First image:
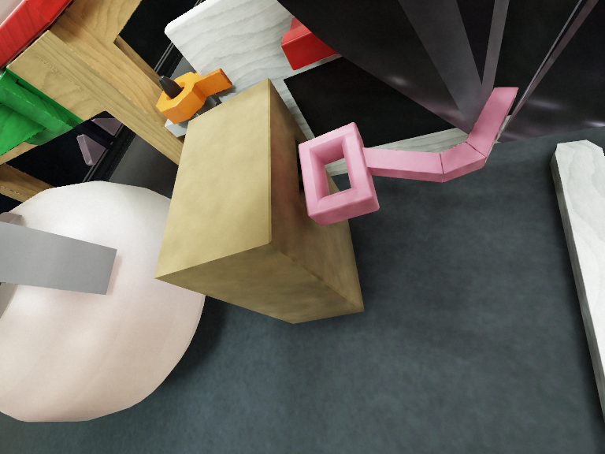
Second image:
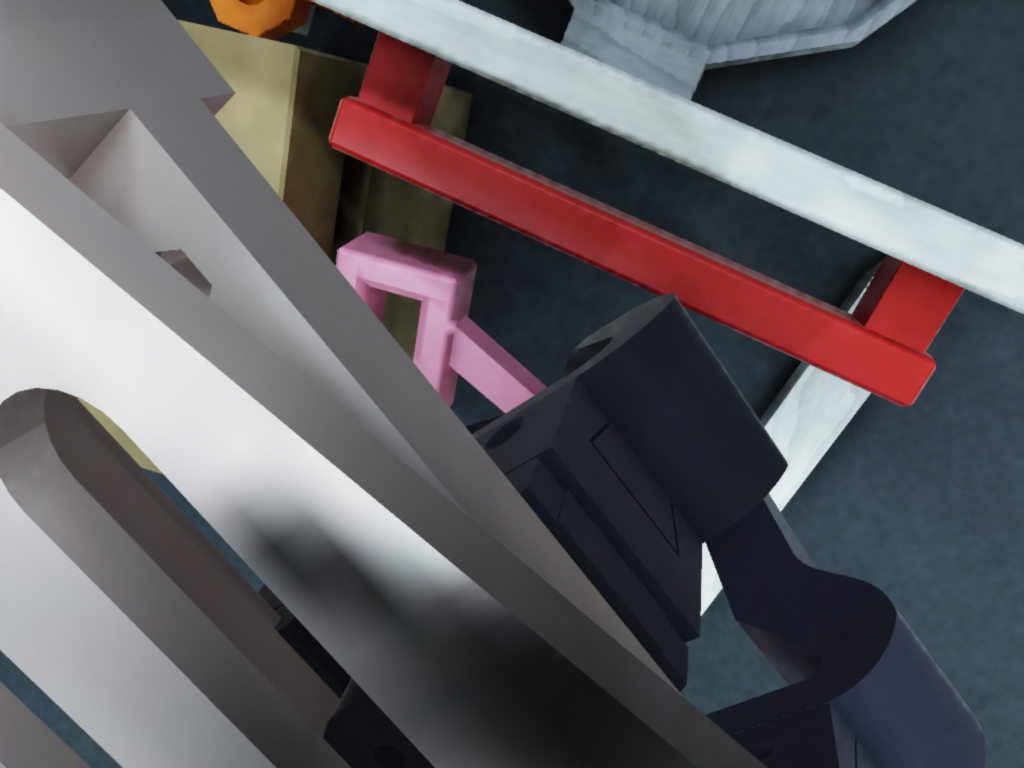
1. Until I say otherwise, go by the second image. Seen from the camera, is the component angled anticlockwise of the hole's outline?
Yes

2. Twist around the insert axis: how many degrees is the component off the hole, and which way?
9.2°, counterclockwise

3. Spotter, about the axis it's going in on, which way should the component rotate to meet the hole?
Clockwise

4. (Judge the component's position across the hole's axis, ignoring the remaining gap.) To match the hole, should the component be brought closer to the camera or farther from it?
Farther

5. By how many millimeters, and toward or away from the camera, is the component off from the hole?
4 mm toward the camera.

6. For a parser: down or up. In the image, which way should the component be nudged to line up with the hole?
up

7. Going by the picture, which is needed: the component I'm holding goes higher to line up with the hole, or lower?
higher

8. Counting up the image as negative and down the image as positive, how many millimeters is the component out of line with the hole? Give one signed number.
+15 mm
